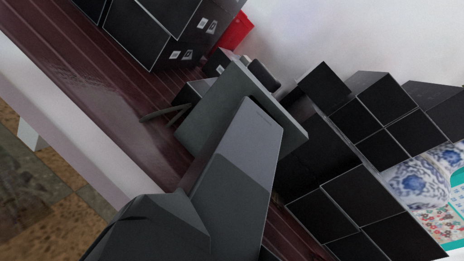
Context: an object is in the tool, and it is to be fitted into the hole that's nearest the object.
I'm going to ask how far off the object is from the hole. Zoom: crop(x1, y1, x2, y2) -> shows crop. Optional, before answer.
crop(140, 40, 340, 240)
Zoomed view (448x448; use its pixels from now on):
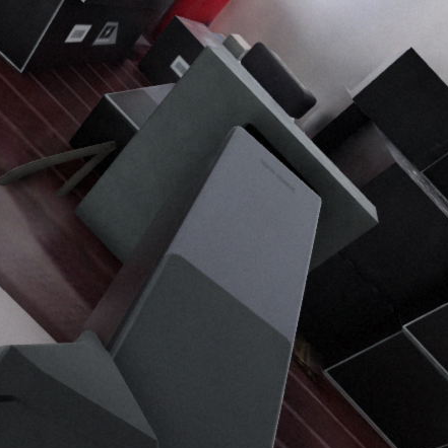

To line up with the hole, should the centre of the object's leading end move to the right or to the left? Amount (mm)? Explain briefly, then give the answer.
Leading end at (246,189), hole at (249,192)
Gap along the axis ≈ 14.8 mm
Pushed straight in, it lands at (253,181)
Its miss has a component of 3.6 px to the right
Scale that way ≈ 1.94 px/mm
Offset = 3.6 / 1.94 = 1.9 mm
Answer: Left, 1.9 mm

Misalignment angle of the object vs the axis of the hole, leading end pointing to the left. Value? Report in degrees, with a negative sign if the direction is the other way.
-2

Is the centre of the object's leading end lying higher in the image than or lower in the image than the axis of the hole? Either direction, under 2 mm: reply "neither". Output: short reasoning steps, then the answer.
Leading end at (246,189), hole at (249,192)
Gap along the axis ≈ 14.8 mm
Pushed straight in, it lands at (253,181)
Its miss has a component of 11.8 px toward the top of the picture
Scale that way ≈ 1.89 px/mm
Offset = 11.8 / 1.89 = 6.2 mm
Answer: Higher

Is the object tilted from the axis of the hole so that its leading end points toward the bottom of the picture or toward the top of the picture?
Up

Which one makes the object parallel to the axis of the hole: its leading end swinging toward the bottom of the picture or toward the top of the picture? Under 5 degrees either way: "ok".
Down

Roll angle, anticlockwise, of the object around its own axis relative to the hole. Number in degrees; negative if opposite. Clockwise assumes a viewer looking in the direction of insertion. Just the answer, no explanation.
-1

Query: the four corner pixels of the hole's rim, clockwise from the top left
(248,119), (323,198), (249,257), (182,187)

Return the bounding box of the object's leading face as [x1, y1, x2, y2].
[178, 122, 323, 242]

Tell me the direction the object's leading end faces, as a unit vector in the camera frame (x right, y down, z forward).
[0.33, -0.63, 0.70]

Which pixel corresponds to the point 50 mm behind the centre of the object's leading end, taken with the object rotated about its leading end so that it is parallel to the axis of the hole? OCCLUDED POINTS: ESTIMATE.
(213,228)
